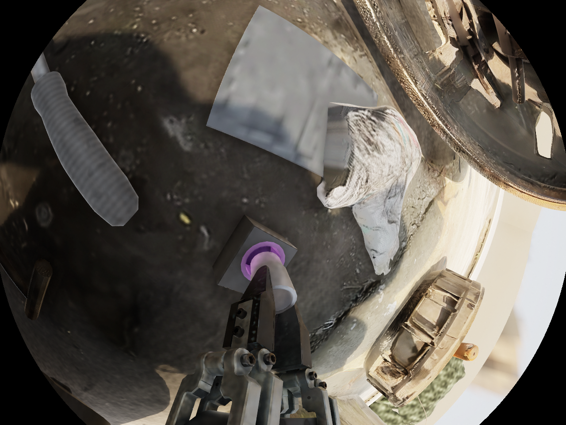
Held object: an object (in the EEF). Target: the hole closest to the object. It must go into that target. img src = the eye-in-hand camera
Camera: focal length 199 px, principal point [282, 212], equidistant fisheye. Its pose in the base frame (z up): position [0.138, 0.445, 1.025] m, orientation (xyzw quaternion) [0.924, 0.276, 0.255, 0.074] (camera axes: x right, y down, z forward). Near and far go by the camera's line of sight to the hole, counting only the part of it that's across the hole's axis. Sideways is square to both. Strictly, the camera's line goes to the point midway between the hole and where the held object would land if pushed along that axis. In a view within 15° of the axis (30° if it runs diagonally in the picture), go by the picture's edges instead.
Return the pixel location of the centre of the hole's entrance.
[263, 263]

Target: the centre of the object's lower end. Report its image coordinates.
[265, 264]

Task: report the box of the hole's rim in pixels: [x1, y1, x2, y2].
[245, 246, 280, 278]

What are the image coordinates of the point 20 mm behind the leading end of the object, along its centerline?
[270, 280]

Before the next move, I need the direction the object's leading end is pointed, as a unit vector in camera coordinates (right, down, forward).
[-0.24, -0.36, 0.90]

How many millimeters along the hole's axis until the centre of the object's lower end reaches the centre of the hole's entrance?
6.9 mm

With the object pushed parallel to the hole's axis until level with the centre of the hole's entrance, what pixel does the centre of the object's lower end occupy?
[262, 260]

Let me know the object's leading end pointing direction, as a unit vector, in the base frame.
[0.12, 0.18, -0.98]

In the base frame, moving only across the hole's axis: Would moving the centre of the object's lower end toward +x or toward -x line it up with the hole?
+x

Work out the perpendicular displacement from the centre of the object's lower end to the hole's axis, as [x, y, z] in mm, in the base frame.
[2.5, -1.7, 0.0]

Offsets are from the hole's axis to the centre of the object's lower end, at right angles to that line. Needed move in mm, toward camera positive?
-3.0 mm

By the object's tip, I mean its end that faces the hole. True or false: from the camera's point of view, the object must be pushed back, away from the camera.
True

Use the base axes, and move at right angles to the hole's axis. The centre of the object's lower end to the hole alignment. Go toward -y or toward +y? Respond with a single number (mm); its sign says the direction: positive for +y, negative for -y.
-1.7
